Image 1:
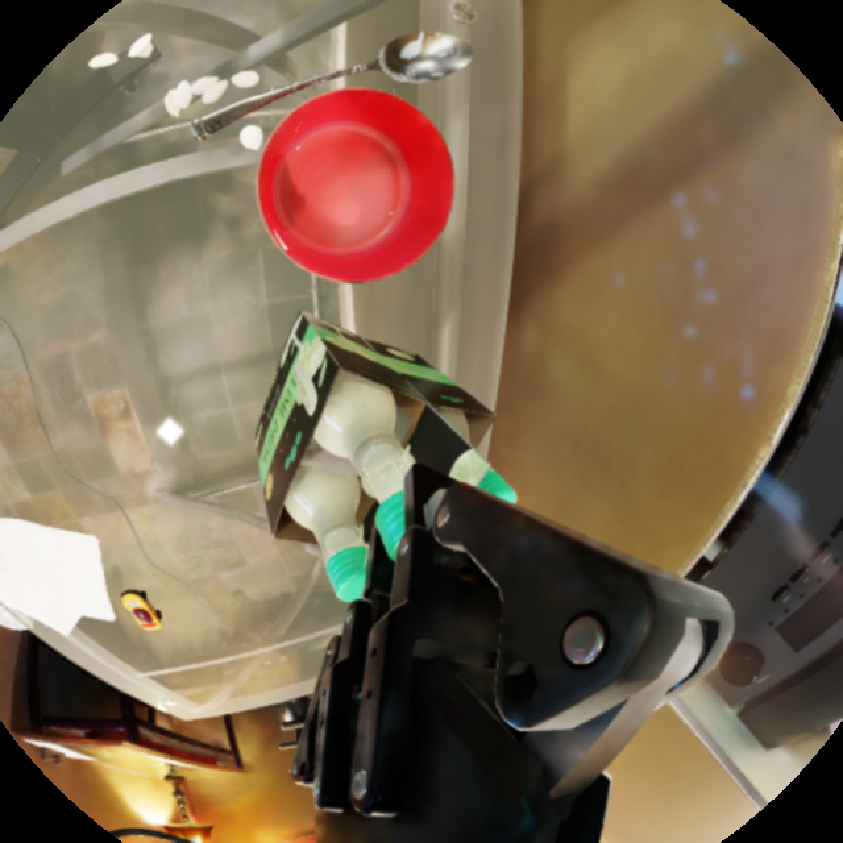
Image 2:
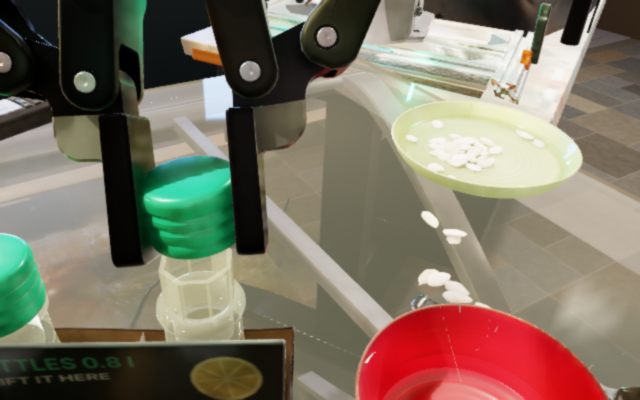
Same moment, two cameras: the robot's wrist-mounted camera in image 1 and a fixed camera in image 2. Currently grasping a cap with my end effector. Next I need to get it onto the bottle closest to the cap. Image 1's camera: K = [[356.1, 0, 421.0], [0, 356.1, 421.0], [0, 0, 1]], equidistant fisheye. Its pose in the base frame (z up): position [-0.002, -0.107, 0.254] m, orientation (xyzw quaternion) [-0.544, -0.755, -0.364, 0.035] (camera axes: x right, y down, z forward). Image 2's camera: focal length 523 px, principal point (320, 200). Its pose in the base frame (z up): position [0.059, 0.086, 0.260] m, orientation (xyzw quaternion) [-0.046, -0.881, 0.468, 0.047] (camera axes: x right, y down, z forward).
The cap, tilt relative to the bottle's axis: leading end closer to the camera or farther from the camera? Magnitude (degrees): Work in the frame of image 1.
1° closer

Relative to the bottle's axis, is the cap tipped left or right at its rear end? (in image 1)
Left

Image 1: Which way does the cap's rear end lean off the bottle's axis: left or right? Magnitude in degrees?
6° left

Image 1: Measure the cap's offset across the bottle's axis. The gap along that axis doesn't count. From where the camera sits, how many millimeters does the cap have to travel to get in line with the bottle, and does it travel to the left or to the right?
1.5 mm, to the right

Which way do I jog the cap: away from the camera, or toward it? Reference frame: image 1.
away

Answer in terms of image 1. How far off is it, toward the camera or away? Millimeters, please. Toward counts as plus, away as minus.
+3.4 mm
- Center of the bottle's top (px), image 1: (405, 500)
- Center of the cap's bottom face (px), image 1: (406, 509)
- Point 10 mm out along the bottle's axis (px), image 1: (416, 517)
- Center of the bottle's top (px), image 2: (196, 260)
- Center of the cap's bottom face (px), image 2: (199, 232)
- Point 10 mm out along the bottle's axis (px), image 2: (192, 230)
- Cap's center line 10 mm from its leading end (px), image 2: (192, 200)
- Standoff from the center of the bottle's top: 0.68 cm
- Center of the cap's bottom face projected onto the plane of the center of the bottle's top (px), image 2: (201, 251)
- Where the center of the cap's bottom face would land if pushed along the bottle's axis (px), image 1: (399, 497)
